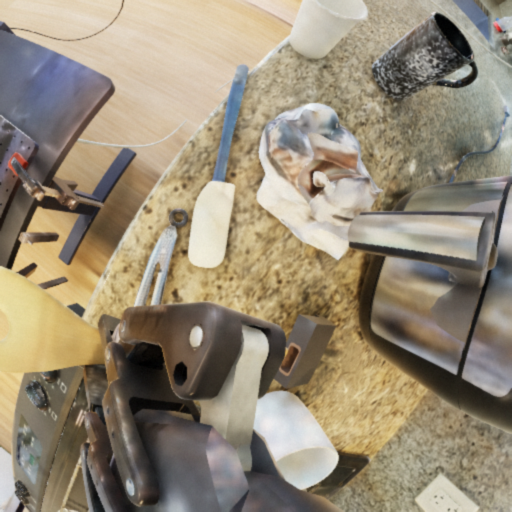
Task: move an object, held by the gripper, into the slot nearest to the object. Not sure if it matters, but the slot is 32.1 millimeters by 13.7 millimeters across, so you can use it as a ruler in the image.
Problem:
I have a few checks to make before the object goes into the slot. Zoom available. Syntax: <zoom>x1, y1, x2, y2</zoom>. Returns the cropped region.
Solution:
<zoom>240, 310, 340, 410</zoom>
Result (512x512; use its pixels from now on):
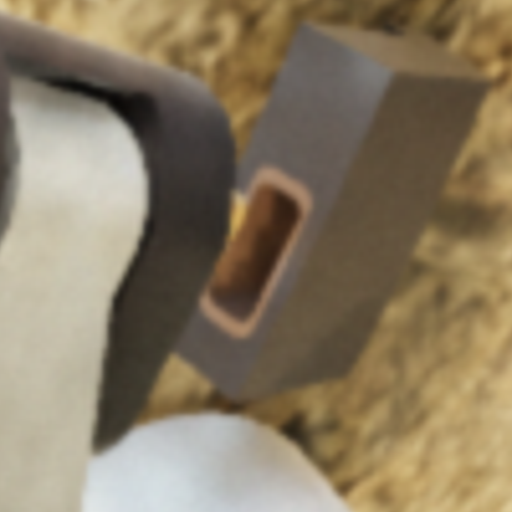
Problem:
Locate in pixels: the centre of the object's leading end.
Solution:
(216, 241)
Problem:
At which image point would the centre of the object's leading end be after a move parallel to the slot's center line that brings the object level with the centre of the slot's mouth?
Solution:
(243, 239)
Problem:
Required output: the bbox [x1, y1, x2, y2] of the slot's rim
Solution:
[204, 176, 305, 328]
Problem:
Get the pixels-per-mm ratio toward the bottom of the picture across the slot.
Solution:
4.4
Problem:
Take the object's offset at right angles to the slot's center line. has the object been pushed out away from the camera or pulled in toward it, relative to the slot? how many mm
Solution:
pushed out away from the camera, 3 mm
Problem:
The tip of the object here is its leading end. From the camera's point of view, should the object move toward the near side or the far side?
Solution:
Toward the near side.
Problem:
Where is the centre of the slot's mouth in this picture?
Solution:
(253, 253)
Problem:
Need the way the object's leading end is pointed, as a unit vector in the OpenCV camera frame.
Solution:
[0.61, 0.30, 0.73]
